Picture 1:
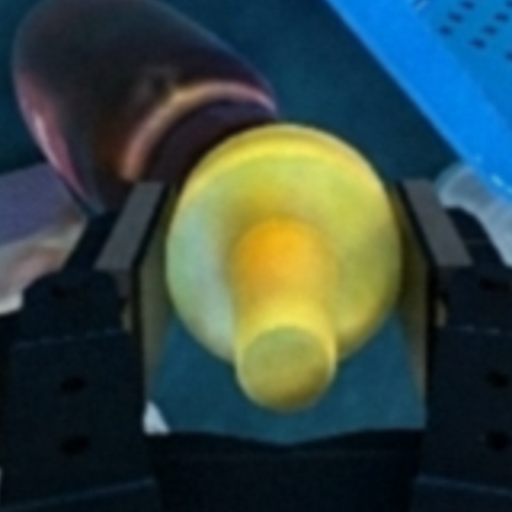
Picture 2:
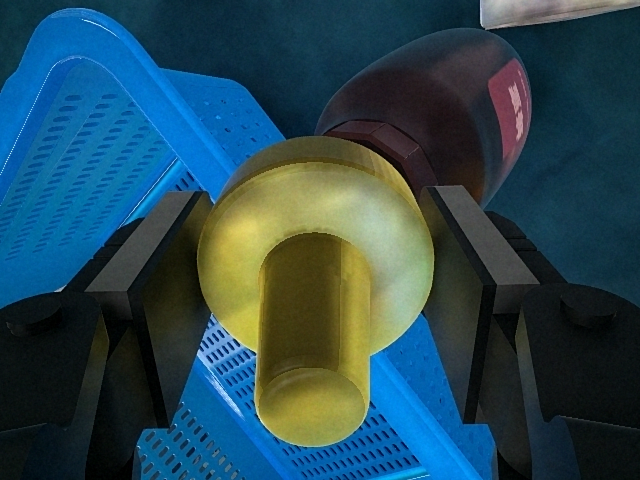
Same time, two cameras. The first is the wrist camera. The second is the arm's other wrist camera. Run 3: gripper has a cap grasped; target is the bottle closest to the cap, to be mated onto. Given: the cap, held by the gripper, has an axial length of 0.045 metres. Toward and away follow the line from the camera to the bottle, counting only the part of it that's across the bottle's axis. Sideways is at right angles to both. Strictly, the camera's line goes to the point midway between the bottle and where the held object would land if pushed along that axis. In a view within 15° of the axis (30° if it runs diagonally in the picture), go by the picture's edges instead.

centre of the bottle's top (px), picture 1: (247, 197)
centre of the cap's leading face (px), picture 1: (283, 230)
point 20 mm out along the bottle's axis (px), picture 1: (290, 234)
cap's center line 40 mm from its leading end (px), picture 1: (285, 350)
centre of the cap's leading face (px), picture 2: (316, 237)
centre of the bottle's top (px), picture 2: (350, 206)
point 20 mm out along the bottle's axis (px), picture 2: (309, 242)
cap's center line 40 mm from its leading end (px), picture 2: (312, 381)
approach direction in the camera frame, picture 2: [0.44, -0.40, 0.80]
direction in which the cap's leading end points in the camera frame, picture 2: [0.01, -0.44, 0.90]
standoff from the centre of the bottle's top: 18 mm
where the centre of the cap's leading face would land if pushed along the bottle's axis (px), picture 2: (351, 206)
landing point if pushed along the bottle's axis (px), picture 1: (245, 198)
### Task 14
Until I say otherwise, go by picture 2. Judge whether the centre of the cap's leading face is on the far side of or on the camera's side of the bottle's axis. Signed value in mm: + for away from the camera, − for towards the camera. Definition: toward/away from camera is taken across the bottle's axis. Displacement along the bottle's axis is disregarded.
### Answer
0
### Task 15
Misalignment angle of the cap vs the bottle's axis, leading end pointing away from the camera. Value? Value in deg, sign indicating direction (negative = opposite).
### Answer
18
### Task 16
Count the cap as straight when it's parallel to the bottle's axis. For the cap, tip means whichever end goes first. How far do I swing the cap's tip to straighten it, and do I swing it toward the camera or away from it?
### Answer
18°, toward the camera
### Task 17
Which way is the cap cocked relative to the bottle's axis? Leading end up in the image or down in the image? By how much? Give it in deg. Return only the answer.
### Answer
up, 18°
